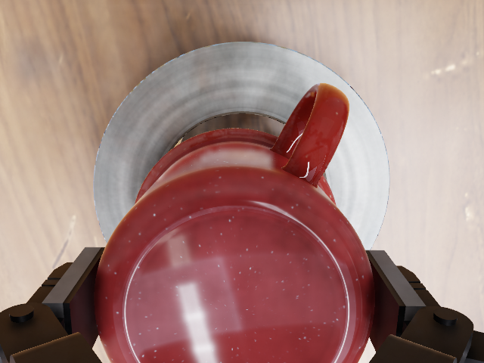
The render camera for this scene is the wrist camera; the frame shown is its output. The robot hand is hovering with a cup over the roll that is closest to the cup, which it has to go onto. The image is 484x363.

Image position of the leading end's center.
(235, 231)
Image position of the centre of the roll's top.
(240, 197)
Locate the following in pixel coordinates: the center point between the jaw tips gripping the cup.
(234, 270)
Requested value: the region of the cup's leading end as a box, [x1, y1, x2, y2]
[133, 128, 338, 326]
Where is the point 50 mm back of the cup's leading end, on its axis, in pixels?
(235, 274)
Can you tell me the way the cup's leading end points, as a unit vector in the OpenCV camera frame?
[-0.01, -0.18, 0.98]
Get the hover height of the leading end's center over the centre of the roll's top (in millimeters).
16.1 mm
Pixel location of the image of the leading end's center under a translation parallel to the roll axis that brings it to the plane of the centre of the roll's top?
(236, 219)
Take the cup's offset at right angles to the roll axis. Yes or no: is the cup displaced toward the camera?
No
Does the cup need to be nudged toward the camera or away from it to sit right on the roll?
Toward it
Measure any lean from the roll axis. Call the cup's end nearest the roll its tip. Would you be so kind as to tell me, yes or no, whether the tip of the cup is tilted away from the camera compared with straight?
Yes
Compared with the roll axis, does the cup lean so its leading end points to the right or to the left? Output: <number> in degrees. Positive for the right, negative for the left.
-0.9
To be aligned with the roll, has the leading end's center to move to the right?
yes
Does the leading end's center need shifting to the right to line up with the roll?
yes
